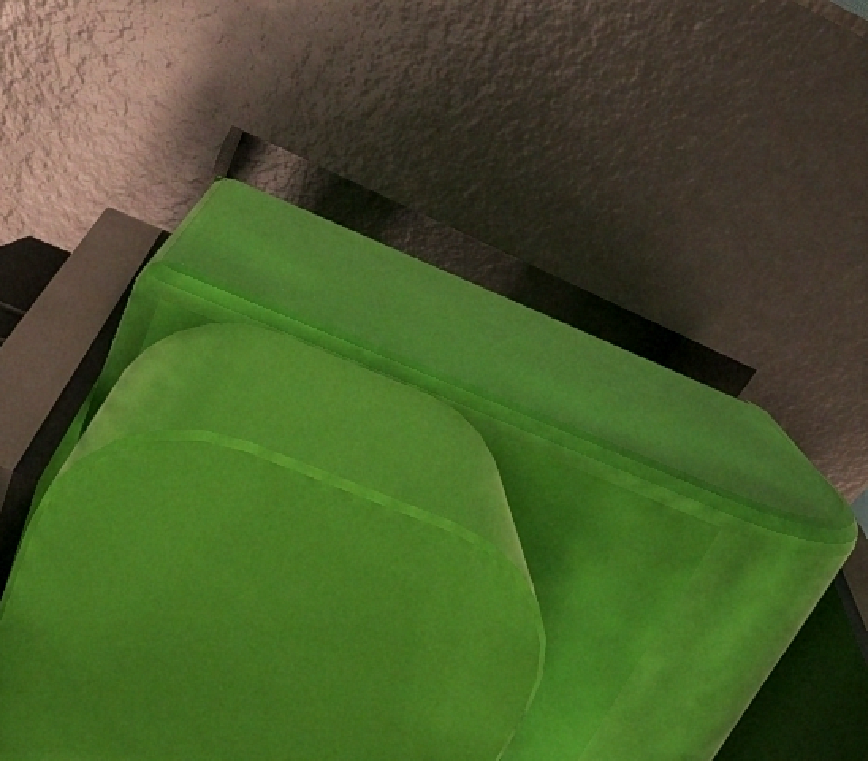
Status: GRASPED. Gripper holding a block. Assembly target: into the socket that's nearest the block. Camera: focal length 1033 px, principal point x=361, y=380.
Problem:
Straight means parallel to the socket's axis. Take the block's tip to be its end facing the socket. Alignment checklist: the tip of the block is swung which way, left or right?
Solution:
left
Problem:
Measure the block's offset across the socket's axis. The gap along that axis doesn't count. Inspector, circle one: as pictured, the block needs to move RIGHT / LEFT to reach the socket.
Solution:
Left
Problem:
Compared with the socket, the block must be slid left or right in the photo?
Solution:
Left
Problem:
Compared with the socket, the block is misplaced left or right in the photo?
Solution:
Right
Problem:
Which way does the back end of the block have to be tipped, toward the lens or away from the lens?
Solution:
Away from the lens
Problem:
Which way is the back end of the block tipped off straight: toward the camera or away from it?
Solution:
The back end is tipped toward the camera.
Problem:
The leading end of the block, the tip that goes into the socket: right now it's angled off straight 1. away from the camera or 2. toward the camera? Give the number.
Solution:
1
